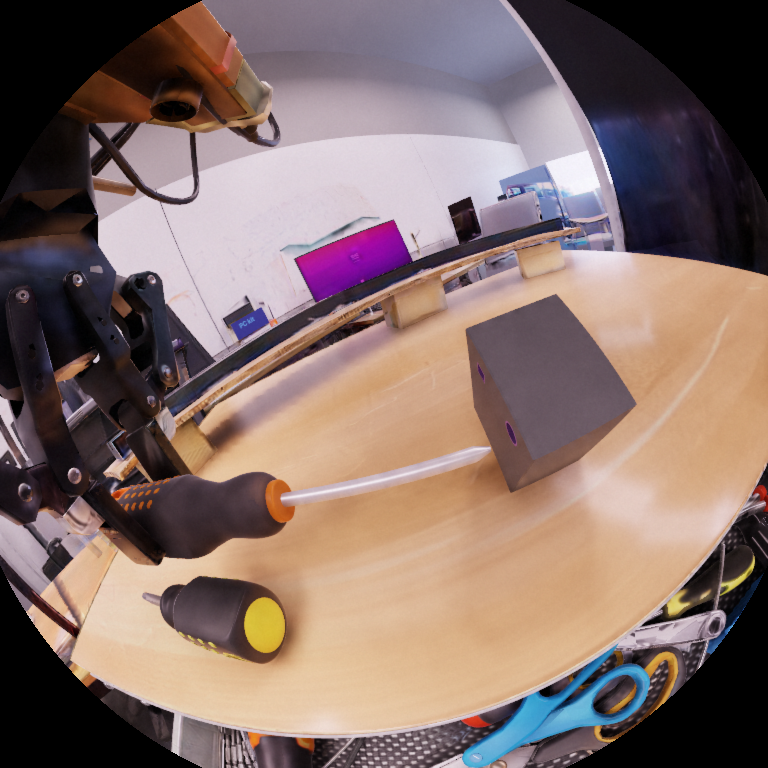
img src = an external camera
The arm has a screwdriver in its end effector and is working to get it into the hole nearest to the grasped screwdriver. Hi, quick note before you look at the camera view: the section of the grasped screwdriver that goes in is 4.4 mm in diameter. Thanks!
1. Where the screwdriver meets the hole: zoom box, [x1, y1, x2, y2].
[380, 360, 550, 530]
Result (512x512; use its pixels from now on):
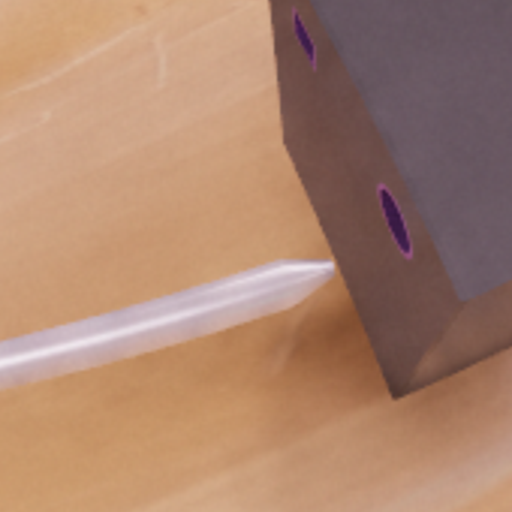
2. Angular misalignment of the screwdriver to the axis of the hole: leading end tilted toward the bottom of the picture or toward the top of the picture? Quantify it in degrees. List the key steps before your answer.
Leading end at (332, 267)
20 mm back along its center line: (117, 334)
If it were straight, that would be at (123, 348)
The difference has a component of 15.3 px toward the top of the picture
At about 11.05 px/mm, that's 15.3 / 11.05 = 1.4 mm
Its back end leans asin(1.4 / 20) = 4° that way, so its leading end points toward the bottom of the picture
=> down, 4°
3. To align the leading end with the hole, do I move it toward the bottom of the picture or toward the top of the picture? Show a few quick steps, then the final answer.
Leading end at (332, 267), hole at (394, 221)
Gap along the axis ≈ 6.7 mm
Pushed straight in, it lands at (400, 238)
Its miss has a component of 18.1 px toward the bottom of the picture
Scale that way ≈ 11.07 px/mm
Offset = 18.1 / 11.07 = 1.6 mm
=> up
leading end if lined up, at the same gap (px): (326, 250)
